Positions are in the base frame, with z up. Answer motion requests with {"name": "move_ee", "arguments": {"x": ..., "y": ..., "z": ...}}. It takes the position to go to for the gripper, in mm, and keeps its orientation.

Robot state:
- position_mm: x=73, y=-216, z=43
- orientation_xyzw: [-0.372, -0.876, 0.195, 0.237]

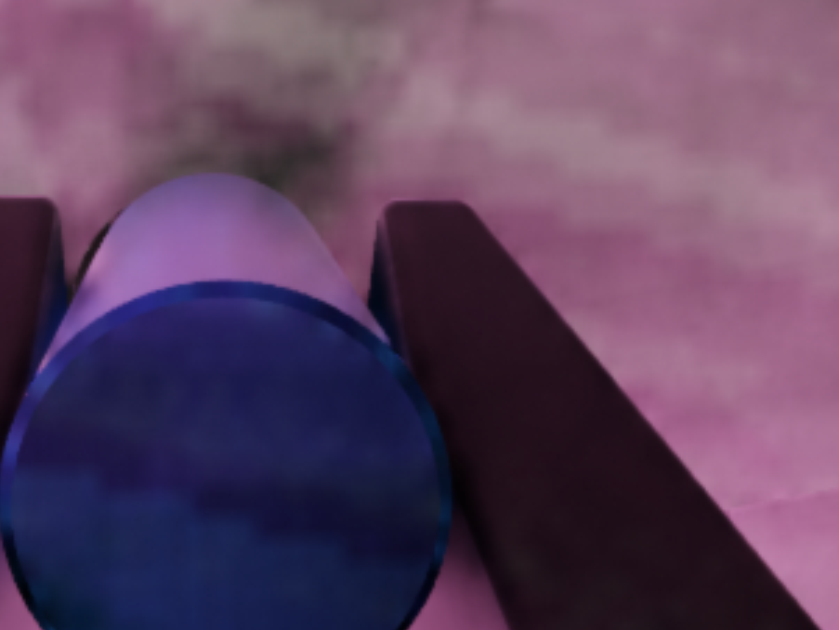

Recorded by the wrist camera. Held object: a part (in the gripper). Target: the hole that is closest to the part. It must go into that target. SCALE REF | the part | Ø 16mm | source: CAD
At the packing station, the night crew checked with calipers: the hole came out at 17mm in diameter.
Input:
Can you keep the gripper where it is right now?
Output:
{"name": "move_ee", "arguments": {"x": 73, "y": -216, "z": 43}}

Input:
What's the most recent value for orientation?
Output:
[-0.372, -0.876, 0.195, 0.237]
